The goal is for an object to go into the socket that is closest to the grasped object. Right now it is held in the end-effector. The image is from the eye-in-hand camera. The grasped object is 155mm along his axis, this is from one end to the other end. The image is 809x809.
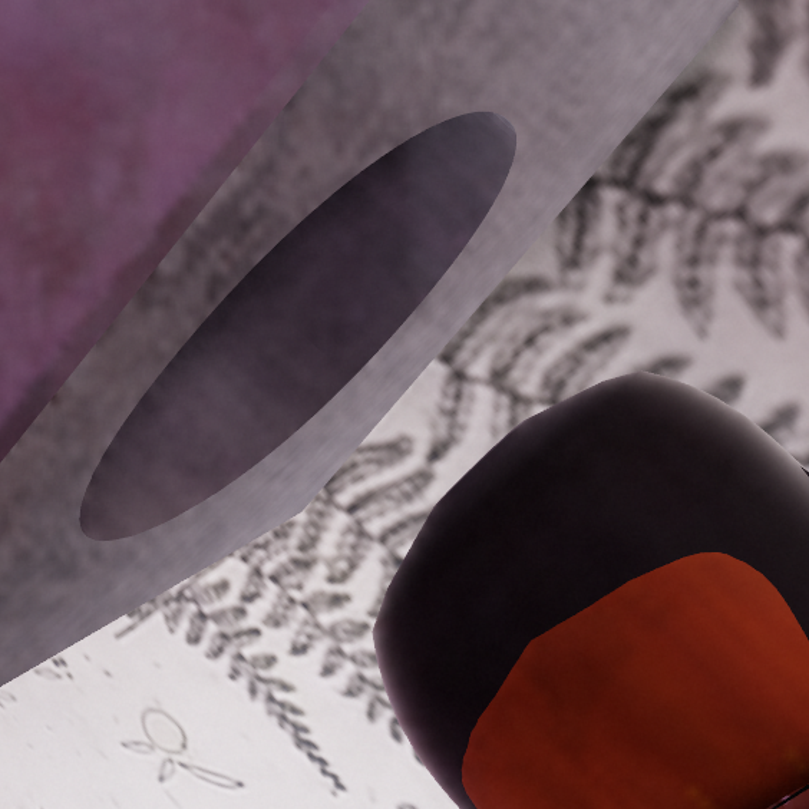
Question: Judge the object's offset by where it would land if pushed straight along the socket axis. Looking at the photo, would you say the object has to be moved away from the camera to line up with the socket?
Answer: No

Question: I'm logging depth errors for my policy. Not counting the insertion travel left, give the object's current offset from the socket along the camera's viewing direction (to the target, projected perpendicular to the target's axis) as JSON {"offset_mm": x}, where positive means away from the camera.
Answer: {"offset_mm": 1.7}

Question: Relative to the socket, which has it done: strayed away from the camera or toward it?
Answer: away

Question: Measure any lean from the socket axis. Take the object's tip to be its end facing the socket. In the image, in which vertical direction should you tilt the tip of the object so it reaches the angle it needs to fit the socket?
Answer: Down

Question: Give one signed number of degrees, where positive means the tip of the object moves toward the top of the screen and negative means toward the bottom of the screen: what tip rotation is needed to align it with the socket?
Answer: -3
